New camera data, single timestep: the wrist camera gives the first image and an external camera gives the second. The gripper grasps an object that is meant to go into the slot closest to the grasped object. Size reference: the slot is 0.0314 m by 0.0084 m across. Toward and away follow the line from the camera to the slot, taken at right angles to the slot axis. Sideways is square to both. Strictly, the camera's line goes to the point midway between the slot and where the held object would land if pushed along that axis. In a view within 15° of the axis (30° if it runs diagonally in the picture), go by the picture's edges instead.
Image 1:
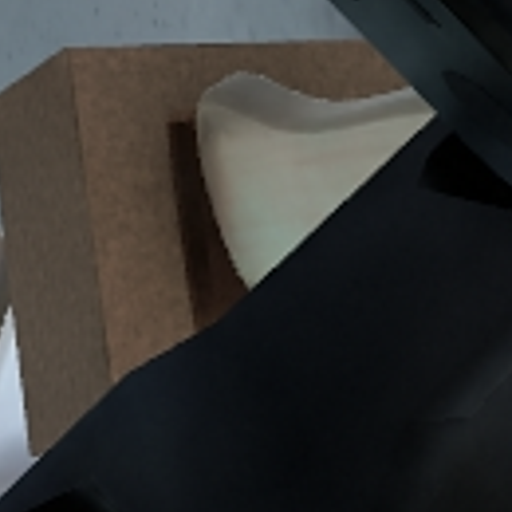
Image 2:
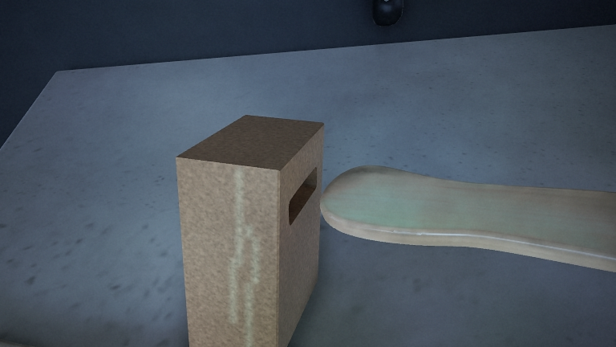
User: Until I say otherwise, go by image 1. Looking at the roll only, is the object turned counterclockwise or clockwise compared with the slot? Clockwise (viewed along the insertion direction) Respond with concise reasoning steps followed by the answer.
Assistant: Across its leading end, its midline runs from [210, 132] to [245, 249]
Matched to the slot, that would run from [225, 129] to [231, 253]
So it's rolled about 15° counterclockwise
=> counterclockwise
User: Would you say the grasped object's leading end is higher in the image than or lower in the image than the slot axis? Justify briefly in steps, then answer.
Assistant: Leading end at [228, 191], slot at [209, 224]
Gap along the axis ≈ 6.4 mm
Pushed straight in, it lands at [206, 202]
Its miss has a component of 21.8 px up in the image
Scale that way ≈ 8.01 px/mm
Offset = 21.8 / 8.01 = 2.7 mm
=> higher
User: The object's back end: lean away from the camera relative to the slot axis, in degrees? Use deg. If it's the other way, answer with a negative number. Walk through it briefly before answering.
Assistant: Leading end at [228, 191]
30 mm back along its center line: [313, 199]
If it were straight, that would be at [341, 134]
The difference has a component of 48.0 px closer to the camera
At about 7.66 px/mm, that's 48.0 / 7.66 = 6.3 mm
Its back end leans asin(6.3 / 30) = 12° that way, so its leading end points farther from the camera
=> -12
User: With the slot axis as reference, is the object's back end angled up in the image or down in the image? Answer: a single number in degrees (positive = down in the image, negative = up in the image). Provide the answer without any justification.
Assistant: 10
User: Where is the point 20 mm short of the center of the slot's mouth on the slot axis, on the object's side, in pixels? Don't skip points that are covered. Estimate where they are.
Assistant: [280, 190]
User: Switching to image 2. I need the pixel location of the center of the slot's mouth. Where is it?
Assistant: [304, 193]
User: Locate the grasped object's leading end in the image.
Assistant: [327, 192]
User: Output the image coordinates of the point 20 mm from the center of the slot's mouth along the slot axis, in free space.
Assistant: [370, 202]
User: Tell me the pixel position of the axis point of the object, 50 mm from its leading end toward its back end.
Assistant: [503, 210]
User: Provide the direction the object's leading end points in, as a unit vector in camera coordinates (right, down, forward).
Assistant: [-0.87, -0.07, 0.49]
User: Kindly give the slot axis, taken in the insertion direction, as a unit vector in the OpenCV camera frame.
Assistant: [-0.96, -0.12, 0.24]
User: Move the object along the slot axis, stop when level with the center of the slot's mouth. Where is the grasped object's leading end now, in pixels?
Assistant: [306, 189]
